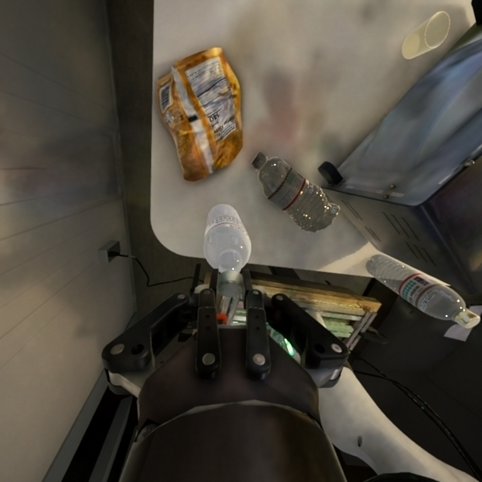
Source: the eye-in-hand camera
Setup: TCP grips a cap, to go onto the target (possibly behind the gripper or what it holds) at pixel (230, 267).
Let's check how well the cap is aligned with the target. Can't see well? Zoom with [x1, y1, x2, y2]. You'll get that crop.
[180, 230, 280, 330]
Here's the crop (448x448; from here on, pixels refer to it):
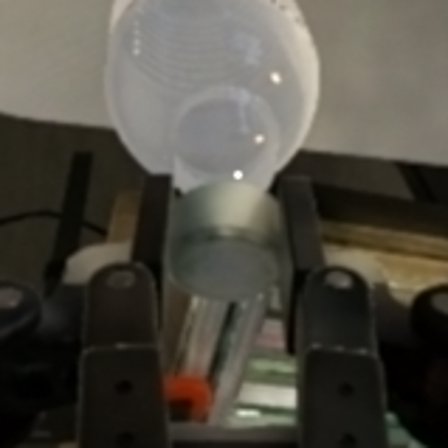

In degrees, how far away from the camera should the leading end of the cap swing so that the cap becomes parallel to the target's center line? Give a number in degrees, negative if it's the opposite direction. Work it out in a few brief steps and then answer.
Leading end at [226, 220]
10 mm back along its center line: [225, 255]
If it were straight, that would be at [230, 246]
The difference has a component of 8.8 px away from the camera
At about 3.59 px/mm, that's 8.8 / 3.59 = 2.5 mm
Its back end leans asin(2.5 / 10) = 14° that way, so its leading end points toward the camera
Answer: 14

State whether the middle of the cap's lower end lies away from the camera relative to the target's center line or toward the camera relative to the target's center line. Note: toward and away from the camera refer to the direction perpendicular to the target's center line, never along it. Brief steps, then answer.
Leading end at [226, 220], target at [225, 169]
Gap along the axis ≈ 6.8 mm
Pushed straight on, it lands at [224, 204]
Its miss has a component of 34.4 px away from the camera
Scale that way ≈ 3.49 px/mm
Offset = 34.4 / 3.49 = 9.9 mm
Answer: away

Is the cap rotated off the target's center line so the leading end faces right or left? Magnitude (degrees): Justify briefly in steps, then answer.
Leading end at [226, 220]
10 mm back along its center line: [225, 255]
If it were straight, that would be at [230, 246]
The difference has a component of 6.2 px left
At about 4.47 px/mm, that's 6.2 / 4.47 = 1.4 mm
Its back end leans asin(1.4 / 10) = 8° that way, so its leading end points right
Answer: right, 8°
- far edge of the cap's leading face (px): [234, 256]
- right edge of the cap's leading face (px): [284, 217]
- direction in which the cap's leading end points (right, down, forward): [-0.02, -0.62, 0.79]
